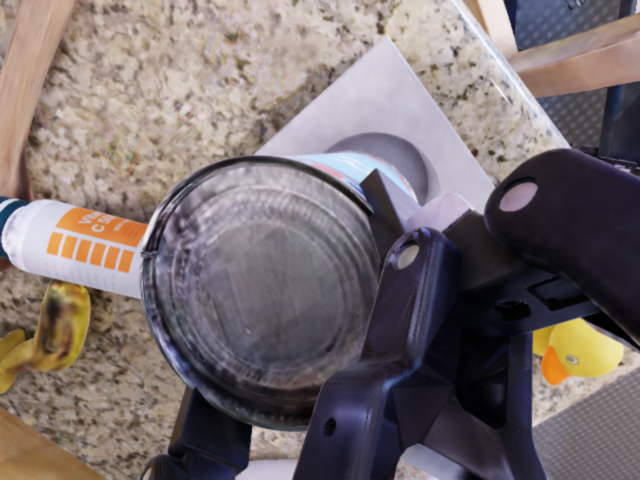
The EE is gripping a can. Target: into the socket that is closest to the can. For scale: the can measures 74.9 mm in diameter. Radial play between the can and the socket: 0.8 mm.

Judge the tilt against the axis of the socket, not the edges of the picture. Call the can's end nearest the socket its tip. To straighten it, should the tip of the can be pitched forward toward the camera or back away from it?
The tip should be pitched forward toward the camera.
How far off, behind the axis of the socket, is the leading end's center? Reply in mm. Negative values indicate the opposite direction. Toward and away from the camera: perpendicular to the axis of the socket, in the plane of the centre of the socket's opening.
4.9
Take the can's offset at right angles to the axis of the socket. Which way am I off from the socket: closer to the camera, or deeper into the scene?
Deeper into the scene.
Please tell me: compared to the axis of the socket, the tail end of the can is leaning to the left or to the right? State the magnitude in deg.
11° left
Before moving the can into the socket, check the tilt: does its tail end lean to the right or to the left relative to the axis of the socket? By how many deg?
11° left
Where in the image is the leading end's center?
[347, 223]
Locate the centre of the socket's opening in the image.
[370, 203]
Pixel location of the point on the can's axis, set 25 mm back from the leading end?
[337, 233]
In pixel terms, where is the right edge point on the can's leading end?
[420, 216]
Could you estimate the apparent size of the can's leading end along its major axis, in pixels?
142
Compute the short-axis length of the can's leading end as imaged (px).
137
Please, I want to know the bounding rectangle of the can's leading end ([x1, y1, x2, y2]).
[281, 150, 420, 290]
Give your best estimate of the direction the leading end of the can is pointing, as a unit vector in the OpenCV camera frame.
[0.26, -0.23, 0.94]
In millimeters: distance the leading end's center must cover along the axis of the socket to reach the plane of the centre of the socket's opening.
15.5 mm
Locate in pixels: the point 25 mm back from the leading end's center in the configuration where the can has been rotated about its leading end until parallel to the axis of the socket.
[348, 240]
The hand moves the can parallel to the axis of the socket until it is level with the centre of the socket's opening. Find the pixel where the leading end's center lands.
[347, 215]
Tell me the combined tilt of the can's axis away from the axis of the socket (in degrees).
14
